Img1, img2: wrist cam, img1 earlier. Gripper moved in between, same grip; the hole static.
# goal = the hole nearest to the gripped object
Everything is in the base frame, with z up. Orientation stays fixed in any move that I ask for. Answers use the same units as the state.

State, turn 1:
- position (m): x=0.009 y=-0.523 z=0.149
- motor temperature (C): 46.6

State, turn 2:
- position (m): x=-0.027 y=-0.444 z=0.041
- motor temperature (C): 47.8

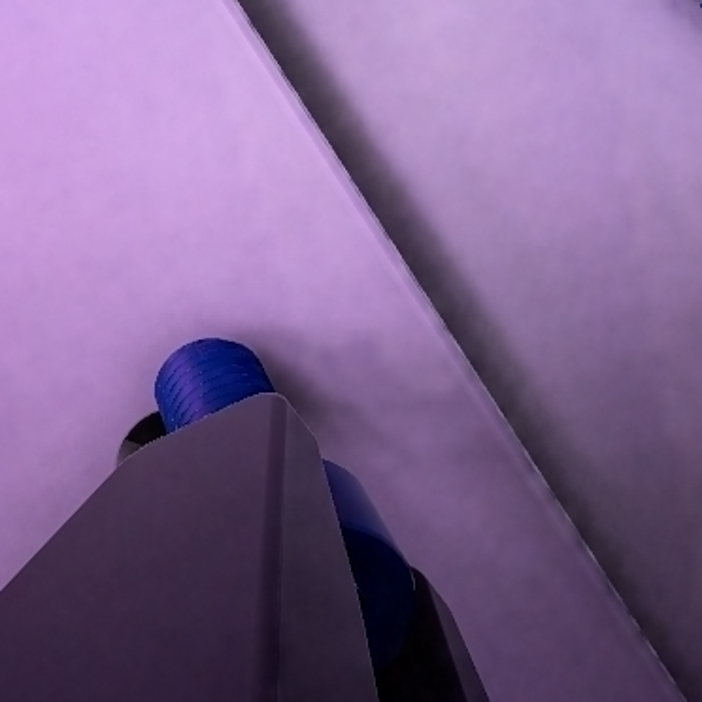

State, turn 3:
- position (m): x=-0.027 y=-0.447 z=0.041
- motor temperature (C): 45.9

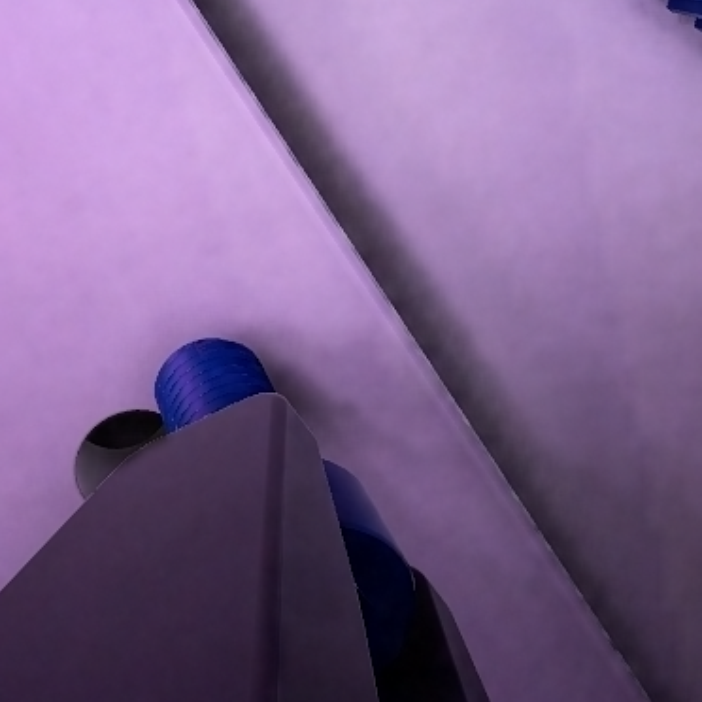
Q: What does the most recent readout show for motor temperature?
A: 45.9 C

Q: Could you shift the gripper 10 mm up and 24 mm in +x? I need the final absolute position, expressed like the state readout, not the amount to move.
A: x=-0.003 y=-0.447 z=0.051
